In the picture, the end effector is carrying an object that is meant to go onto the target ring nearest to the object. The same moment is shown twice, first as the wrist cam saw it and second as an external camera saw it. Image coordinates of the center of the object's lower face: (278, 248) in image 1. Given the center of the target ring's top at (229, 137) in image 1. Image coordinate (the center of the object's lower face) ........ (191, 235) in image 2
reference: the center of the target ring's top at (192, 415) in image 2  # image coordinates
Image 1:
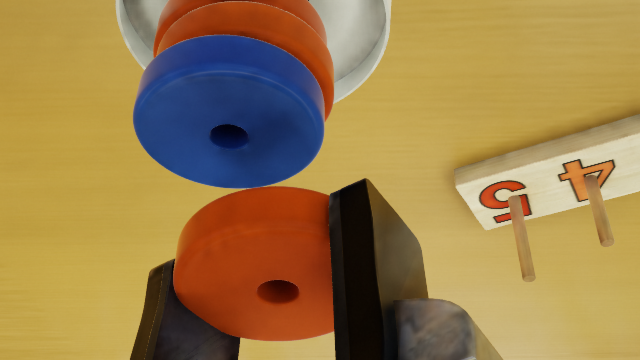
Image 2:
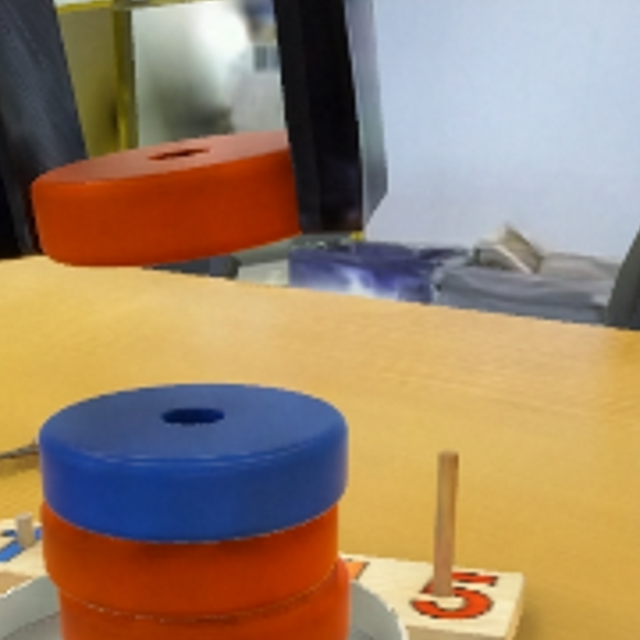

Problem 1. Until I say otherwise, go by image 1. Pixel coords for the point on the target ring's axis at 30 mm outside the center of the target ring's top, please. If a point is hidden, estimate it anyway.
(215, 274)

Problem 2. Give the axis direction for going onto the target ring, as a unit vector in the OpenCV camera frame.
[0.00, -0.81, 0.59]

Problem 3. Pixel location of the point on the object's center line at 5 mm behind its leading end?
(278, 270)

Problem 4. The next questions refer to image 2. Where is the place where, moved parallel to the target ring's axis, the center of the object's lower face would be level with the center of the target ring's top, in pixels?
(197, 389)

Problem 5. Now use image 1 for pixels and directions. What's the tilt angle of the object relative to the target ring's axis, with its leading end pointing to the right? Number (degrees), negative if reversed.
-1

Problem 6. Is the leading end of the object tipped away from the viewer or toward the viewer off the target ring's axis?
Away

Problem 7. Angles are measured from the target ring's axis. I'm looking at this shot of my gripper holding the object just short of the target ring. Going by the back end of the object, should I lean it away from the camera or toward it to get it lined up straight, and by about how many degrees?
Away from the camera, 7°

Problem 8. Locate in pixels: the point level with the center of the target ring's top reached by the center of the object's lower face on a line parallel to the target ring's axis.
(282, 165)

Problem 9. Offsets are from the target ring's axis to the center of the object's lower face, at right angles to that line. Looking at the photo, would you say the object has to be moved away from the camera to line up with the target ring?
No

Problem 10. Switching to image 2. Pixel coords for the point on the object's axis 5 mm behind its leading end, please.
(185, 194)

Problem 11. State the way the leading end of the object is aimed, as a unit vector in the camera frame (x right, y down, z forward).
[0.15, 0.91, 0.40]

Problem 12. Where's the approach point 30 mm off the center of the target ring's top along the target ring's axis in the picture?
(181, 154)

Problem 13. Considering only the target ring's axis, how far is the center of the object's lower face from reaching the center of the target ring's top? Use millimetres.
19.8 mm
